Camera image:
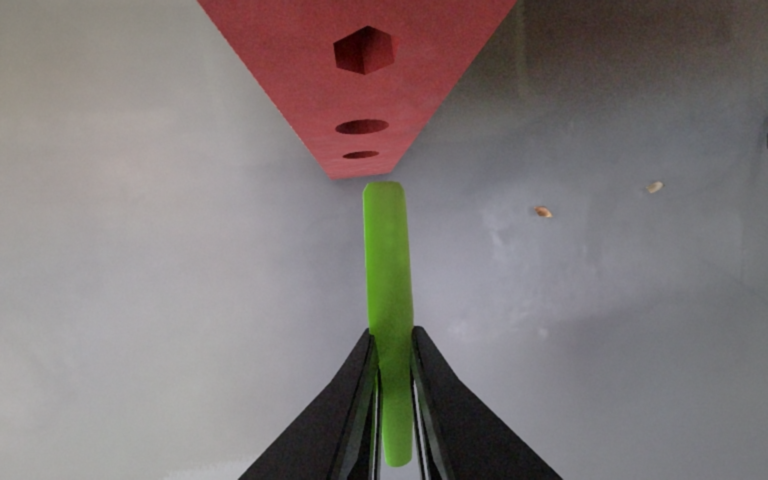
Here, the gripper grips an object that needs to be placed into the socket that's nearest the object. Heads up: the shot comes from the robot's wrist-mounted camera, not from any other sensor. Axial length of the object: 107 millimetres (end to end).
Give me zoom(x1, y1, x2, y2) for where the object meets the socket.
zoom(240, 60, 540, 360)
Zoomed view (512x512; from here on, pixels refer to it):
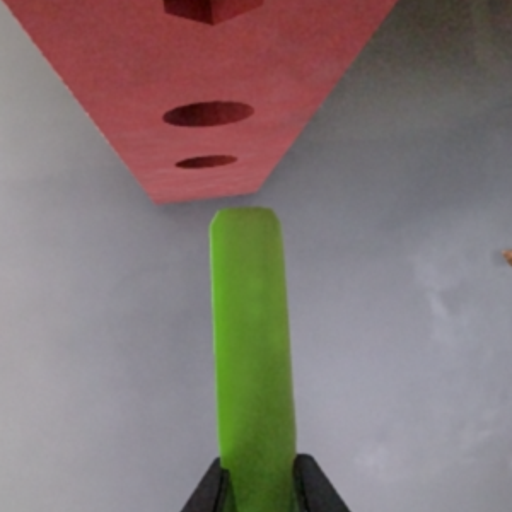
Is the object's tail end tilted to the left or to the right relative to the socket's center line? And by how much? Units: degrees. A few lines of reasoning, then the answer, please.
Leading end at (245, 210)
50 mm back along its center line: (258, 437)
If it were straight, that would be at (275, 431)
The difference has a component of 18.1 px to the left
At about 4.43 px/mm, that's 18.1 / 4.43 = 4.1 mm
Its tail end leans asin(4.1 / 50) = 5° that way, so its leading end points to the right
Answer: 5 deg left
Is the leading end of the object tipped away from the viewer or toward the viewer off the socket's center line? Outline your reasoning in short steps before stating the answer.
If it were straight, the object would be seen about 83° from end-on
It's seen about 80° from end-on
Its tail end leans 83 - 80 = 3° toward the viewer, so its leading end points away from the viewer
Answer: away
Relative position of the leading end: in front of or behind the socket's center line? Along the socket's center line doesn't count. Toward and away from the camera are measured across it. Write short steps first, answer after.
Leading end at (245, 210), socket at (209, 115)
Gap along the axis ≈ 22.2 mm
Pushed straight in, it lands at (230, 102)
Its miss has a component of 9.4 px toward the viewer
Scale that way ≈ 1.74 px/mm
Offset = 9.4 / 1.74 = 5.4 mm
Answer: in front
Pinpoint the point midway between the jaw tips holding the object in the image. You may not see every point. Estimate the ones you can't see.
(260, 480)
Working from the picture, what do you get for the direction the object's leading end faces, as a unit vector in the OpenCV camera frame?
[-0.06, -1.00, -0.06]
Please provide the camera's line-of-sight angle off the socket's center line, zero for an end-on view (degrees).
71
